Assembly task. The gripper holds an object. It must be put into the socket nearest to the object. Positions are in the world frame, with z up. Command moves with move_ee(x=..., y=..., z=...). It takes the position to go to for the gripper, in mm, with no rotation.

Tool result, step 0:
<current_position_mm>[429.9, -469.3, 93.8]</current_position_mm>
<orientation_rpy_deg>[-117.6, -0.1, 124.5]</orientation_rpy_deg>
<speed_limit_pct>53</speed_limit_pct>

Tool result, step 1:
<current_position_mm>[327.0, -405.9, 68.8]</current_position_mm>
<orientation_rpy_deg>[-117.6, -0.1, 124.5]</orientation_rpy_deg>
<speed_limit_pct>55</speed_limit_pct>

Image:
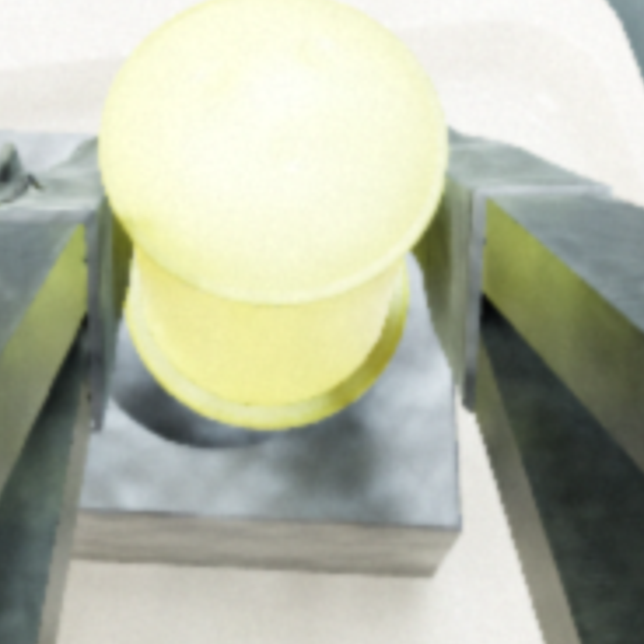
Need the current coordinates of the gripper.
[327.0, -405.9, 68.8]

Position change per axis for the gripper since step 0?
[-102.9, 63.4, -25.0]
